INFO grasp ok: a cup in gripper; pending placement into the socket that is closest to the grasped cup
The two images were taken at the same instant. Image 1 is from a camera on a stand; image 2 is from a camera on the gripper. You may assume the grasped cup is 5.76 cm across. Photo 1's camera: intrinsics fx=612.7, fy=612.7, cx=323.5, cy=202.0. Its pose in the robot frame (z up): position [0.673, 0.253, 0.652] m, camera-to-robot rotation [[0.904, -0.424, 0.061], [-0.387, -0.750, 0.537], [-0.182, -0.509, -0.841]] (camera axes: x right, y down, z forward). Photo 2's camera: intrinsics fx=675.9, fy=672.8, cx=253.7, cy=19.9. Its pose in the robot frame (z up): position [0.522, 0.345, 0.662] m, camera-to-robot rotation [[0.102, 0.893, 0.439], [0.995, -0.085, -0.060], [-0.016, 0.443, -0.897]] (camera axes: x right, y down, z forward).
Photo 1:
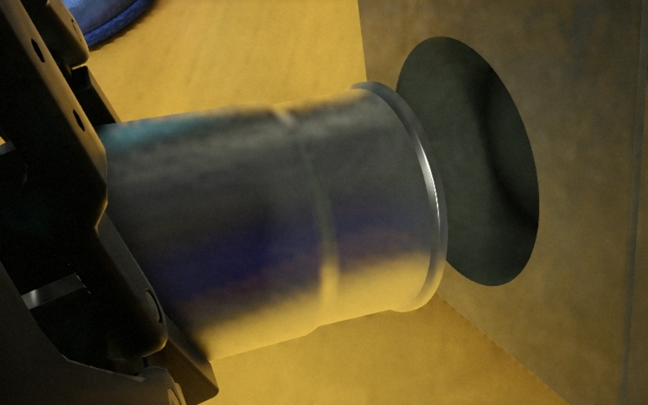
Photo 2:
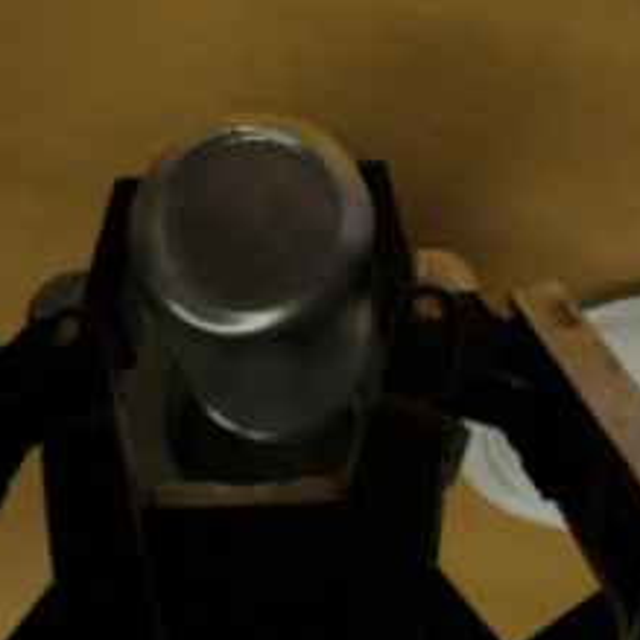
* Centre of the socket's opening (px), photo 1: (454, 164)
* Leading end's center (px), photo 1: (380, 197)
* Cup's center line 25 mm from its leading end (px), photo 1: (287, 216)
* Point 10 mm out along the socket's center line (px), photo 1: (416, 175)
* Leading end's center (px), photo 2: (273, 332)
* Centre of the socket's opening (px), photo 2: (259, 398)
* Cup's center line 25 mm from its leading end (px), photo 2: (267, 304)
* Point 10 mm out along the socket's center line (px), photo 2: (256, 386)
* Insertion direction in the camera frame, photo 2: [0.10, 0.74, 0.67]
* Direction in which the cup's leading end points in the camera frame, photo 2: [0.09, 0.66, 0.75]
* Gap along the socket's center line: 14.3 mm
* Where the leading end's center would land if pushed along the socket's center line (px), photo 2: (277, 351)
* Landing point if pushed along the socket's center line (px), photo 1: (429, 182)

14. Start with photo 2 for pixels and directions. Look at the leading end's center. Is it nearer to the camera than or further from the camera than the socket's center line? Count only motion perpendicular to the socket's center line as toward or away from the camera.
Further

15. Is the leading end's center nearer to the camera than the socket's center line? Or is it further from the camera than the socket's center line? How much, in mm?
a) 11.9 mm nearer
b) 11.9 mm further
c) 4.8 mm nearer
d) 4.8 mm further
b

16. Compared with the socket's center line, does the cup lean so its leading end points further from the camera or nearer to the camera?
Further

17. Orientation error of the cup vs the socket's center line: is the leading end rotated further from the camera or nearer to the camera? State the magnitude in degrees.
6 degrees further

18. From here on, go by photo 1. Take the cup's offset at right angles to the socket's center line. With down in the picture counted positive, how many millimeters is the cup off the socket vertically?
2.5 mm

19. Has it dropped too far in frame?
Yes
